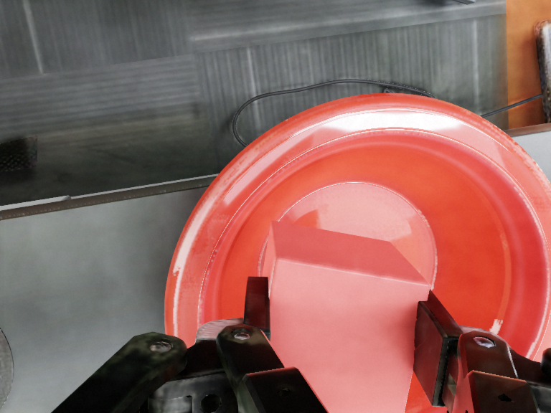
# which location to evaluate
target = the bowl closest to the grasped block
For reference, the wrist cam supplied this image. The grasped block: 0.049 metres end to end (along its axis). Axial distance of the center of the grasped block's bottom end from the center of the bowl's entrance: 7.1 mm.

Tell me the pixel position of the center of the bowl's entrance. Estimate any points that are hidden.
[382, 313]
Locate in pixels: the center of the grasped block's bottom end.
[321, 288]
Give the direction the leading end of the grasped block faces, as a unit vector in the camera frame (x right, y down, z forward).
[-0.04, -0.16, 0.99]
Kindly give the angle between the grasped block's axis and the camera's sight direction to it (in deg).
20
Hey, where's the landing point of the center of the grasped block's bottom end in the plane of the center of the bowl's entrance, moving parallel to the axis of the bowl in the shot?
[317, 281]
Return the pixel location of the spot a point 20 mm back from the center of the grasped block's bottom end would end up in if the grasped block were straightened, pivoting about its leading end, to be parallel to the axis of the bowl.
[333, 310]
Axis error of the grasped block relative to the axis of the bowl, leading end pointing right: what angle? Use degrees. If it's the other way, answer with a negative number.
6
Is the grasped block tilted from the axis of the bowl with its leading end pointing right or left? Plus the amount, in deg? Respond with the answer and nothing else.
6 degrees right
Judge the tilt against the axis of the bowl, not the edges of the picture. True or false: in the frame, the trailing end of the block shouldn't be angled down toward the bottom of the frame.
False
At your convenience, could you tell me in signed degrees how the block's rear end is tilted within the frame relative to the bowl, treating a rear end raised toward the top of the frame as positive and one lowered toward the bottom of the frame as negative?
+4°
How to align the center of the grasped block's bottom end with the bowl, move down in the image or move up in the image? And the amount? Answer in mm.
15.7 mm down
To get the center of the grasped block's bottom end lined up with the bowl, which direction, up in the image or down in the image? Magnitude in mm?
15.7 mm down
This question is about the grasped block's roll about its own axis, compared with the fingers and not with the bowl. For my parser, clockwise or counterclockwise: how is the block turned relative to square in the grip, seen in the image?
clockwise
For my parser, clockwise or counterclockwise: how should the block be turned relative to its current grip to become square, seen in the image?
counterclockwise
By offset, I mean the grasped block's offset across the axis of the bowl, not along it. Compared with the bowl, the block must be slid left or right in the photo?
Right
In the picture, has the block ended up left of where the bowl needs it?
Yes
